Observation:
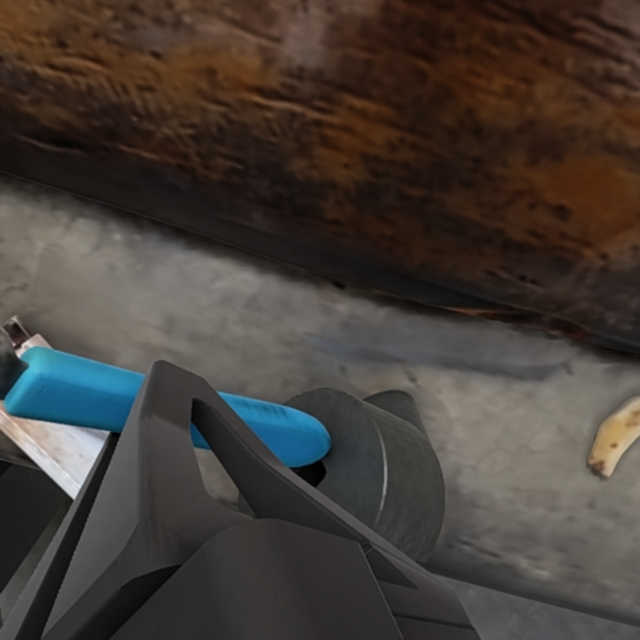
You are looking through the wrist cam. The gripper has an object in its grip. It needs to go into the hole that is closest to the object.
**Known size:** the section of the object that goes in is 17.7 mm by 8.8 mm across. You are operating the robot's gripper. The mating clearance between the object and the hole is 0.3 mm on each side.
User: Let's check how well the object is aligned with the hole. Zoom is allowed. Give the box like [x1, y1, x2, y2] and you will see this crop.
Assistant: [200, 350, 420, 570]
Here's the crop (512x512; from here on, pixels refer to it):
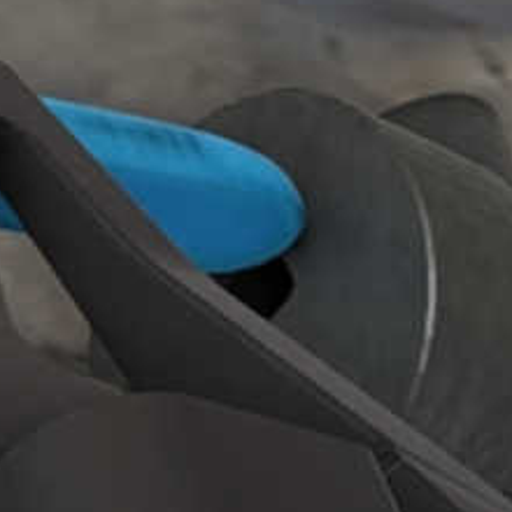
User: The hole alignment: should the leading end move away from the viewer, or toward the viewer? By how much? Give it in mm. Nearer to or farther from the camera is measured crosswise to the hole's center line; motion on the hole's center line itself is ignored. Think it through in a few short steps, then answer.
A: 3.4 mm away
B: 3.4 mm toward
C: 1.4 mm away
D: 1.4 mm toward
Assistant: Leading end at (280, 223), hole at (242, 307)
Gap along the axis ≈ 1.2 mm
Pushed straight in, it lands at (286, 225)
Its miss has a component of 17.6 px toward the viewer
Scale that way ≈ 5.24 px/mm
Offset = 17.6 / 5.24 = 3.4 mm
So: A
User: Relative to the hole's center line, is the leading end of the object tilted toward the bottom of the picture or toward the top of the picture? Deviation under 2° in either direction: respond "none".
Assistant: up
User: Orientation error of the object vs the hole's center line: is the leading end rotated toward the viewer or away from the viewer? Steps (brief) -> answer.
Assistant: Leading end at (280, 223)
20 mm back along its center line: (188, 203)
If it were straight, that would be at (180, 187)
The difference has a component of 12.3 px toward the viewer
At about 5.29 px/mm, that's 12.3 / 5.29 = 2.3 mm
Its back end leans asin(2.3 / 20) = 7° that way, so its leading end points away from the viewer
So: away
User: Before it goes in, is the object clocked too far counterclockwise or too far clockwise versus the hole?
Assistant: clockwise
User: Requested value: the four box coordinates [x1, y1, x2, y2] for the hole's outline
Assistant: [195, 242, 293, 373]
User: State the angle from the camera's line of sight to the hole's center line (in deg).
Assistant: 44°
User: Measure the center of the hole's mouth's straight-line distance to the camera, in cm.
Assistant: 19.4 cm
